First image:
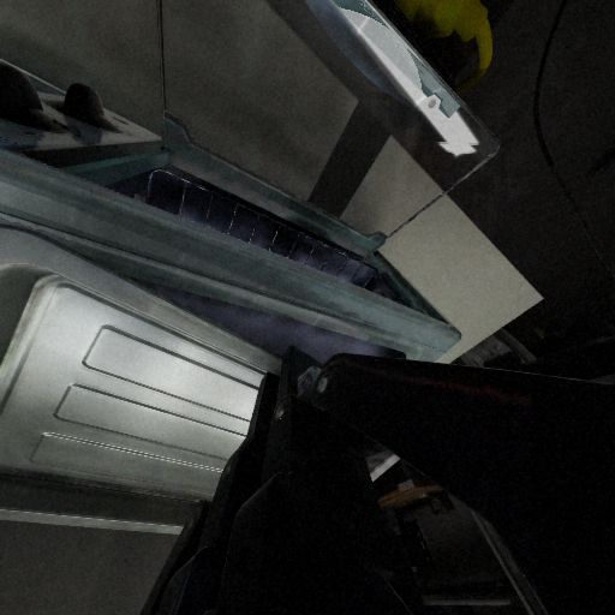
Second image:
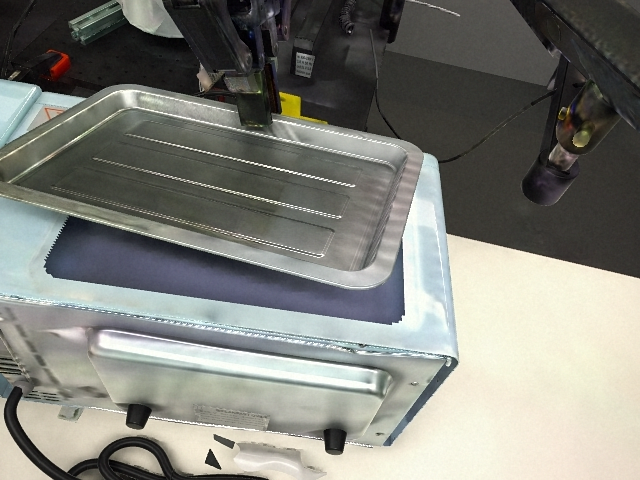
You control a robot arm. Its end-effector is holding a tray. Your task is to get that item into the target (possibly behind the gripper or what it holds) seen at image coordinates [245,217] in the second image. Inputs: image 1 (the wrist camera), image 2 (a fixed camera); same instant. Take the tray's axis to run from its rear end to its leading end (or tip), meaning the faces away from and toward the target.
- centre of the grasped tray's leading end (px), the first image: (221, 440)
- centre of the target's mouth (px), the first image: (253, 382)
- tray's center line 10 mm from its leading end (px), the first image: (218, 457)
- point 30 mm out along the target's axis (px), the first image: (252, 423)
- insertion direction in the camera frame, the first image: [-0.15, -0.63, 0.77]
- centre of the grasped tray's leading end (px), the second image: (217, 177)
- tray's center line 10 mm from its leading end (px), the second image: (216, 163)
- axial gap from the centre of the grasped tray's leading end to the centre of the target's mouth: 38.8 mm
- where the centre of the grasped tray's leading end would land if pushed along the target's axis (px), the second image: (218, 219)
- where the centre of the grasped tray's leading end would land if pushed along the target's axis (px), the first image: (229, 383)
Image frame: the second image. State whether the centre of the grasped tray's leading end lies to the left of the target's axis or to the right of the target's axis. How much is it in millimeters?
left, 17.4 mm
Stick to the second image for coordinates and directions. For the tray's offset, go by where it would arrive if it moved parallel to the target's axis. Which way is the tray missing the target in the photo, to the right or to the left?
It's missing it to the left.
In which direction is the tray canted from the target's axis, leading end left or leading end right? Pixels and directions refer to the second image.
right
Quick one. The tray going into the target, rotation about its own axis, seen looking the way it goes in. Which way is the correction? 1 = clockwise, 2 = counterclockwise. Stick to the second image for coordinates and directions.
2
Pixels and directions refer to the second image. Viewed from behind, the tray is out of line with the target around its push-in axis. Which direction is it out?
Clockwise
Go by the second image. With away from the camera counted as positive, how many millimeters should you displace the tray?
2.2 mm
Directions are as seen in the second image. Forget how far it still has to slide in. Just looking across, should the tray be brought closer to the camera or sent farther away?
farther away
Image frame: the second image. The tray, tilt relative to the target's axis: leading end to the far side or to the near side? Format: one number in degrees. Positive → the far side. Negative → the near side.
-14
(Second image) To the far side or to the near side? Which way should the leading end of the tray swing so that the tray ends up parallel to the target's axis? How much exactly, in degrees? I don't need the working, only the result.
far side, 14 degrees
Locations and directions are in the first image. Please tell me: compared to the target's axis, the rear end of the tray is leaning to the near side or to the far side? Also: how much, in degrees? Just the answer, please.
near side, 14 degrees
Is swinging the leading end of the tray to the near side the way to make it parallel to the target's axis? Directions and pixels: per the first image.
yes
